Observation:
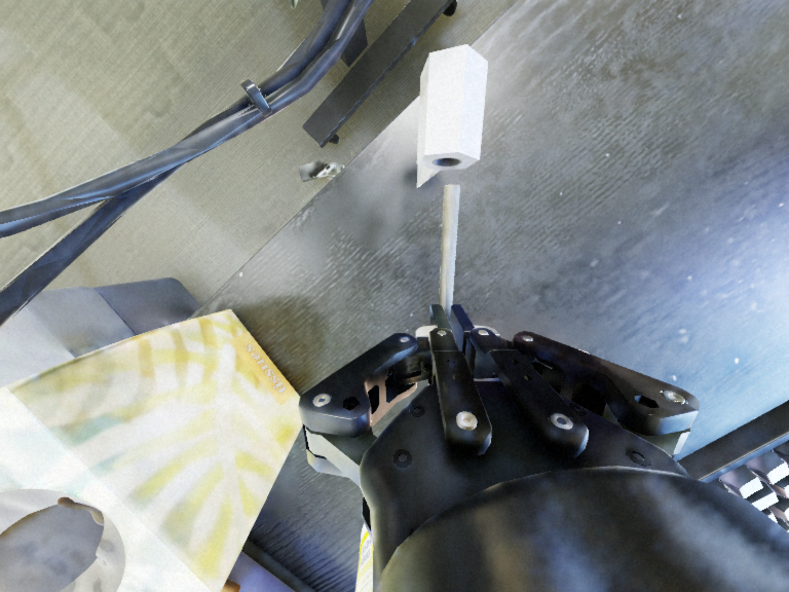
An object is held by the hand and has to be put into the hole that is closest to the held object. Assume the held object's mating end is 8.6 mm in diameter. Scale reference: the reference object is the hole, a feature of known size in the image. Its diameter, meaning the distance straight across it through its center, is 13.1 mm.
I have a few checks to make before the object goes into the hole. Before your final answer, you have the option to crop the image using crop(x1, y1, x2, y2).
crop(390, 130, 520, 260)
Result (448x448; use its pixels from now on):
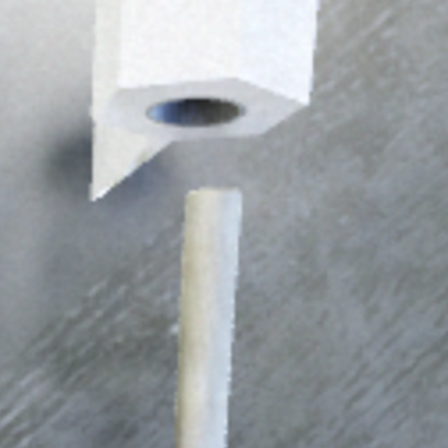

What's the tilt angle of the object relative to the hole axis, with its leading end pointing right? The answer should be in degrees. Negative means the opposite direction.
-1

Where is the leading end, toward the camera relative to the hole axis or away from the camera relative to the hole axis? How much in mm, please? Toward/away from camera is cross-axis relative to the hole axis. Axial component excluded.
away, 5 mm

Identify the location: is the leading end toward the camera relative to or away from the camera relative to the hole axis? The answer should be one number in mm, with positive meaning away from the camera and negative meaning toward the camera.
5

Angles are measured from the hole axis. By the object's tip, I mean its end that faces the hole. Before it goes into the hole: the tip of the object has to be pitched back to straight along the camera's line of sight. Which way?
Away from the lens

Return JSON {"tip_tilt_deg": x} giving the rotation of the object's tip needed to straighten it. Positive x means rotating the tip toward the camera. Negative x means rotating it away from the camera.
{"tip_tilt_deg": -9}
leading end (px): [213, 190]
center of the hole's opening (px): [195, 112]
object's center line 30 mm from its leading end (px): [202, 381]
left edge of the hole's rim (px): [151, 113]
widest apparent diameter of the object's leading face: 56 px
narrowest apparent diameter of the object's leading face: 3 px
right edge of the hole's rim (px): [240, 111]
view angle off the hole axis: 74 deg
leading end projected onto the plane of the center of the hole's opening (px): [218, 121]
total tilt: 10 deg
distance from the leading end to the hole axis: 6 mm
